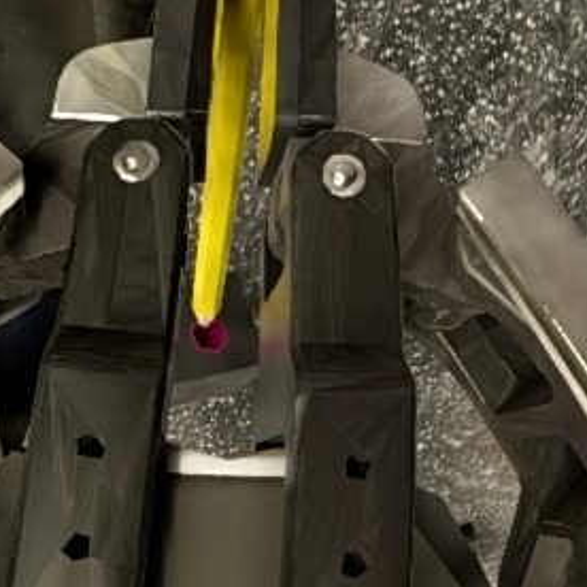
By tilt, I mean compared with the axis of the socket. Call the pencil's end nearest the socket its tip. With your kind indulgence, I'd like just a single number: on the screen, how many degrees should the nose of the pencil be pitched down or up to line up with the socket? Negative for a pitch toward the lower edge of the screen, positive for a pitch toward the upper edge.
+7°
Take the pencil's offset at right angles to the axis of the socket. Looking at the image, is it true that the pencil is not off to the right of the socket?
Yes
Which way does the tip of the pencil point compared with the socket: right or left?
Right
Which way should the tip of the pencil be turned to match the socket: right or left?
Left
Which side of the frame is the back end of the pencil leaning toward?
Left
